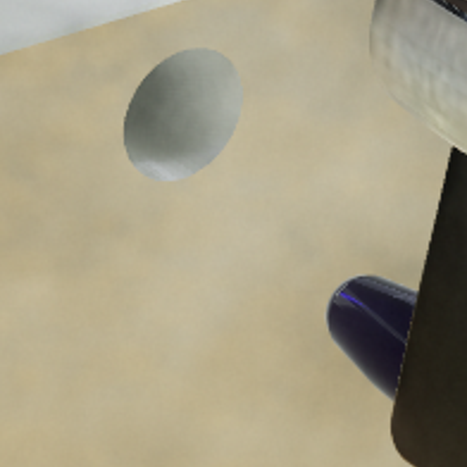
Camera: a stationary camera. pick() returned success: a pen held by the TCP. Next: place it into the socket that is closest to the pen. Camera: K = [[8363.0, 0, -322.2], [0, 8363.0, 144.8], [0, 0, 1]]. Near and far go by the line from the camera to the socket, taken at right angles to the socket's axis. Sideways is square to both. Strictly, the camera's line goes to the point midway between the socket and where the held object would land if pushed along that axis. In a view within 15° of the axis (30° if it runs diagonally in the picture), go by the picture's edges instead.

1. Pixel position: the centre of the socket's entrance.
(183, 114)
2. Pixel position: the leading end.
(349, 303)
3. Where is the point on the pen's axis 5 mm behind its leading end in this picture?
(388, 331)
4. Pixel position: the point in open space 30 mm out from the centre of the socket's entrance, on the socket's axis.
(419, 275)
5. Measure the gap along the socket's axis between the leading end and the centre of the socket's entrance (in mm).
23.6
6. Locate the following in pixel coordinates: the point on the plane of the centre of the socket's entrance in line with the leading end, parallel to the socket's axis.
(165, 176)
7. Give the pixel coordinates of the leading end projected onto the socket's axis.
(367, 240)
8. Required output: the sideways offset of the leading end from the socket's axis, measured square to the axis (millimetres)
4.9
